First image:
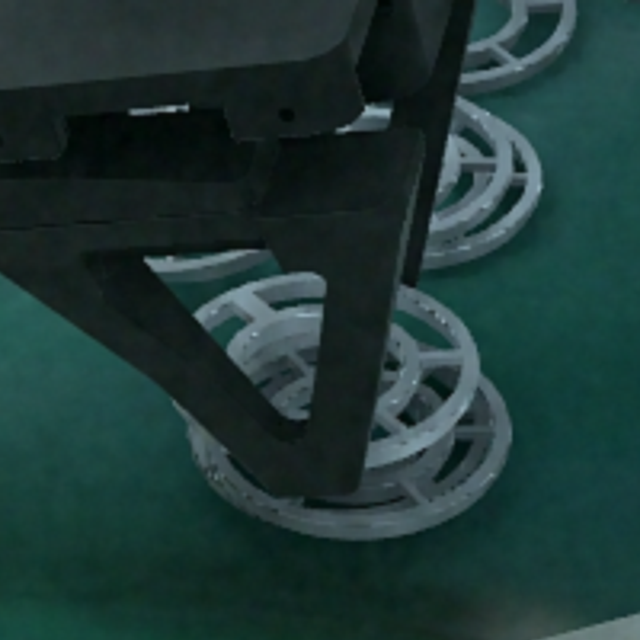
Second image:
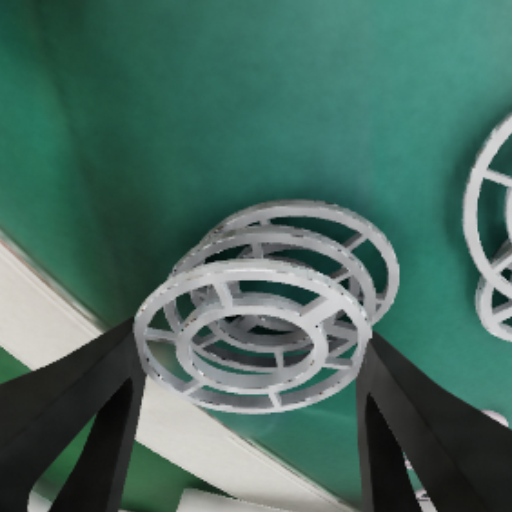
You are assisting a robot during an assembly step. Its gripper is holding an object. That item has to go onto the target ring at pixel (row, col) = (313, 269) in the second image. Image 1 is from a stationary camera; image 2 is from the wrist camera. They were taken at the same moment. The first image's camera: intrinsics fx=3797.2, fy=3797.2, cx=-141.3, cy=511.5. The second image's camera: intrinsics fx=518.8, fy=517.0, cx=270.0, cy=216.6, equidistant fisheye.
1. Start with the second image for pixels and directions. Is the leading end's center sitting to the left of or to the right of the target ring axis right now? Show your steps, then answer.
Leading end at (252, 339), target ring at (269, 313)
Gap along the axis ≈ 12.1 mm
Pushed straight on, it lands at (253, 299)
Its miss has a component of 16.4 px left
Scale that way ≈ 4.14 px/mm
Offset = 16.4 / 4.14 = 4.0 mm
So: left
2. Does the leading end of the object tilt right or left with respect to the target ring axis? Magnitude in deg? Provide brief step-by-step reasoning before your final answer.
Leading end at (252, 339)
10 mm back along its center line: (251, 376)
If it were straight, that would be at (250, 376)
The difference has a component of 1.1 px right
At about 4.76 px/mm, that's 1.1 / 4.76 = 0.2 mm
Its tail end leans asin(0.2 / 10) = 1° that way, so its leading end points left
So: 1° left
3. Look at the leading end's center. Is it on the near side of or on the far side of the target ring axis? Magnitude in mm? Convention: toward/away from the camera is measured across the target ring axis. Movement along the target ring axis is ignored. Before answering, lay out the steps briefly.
The second image: leading end at (252, 339), target ring at (269, 313)
The first image: leading end at (321, 382), target ring at (356, 426)
Let g be the gap along the axis, d the offset away from the second image's camera, and s the offset to the right in the second image
s ≈ -4.0 mm
In the second image it looks 5.8 mm out along the axis: 0.76 g + 0.65 d + 0.01 s = 5.8
In the first image it looks -5.8 mm across the axis (right is positive): 0.99 d + 0.17 s = -5.8
Solving: g = 12.1 mm, d = -5.2 mm
So: 5.2 mm to the near side
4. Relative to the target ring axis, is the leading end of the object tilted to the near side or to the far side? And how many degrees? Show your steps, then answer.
If it were straight, the object would be seen about 53° from end-on
It's seen about 52° from end-on
Its tail end leans 53 - 52 = 1° to the near side, so its leading end points to the far side
So: 1° to the far side
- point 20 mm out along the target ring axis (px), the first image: (356, 334)
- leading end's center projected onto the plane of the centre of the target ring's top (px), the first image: (321, 437)
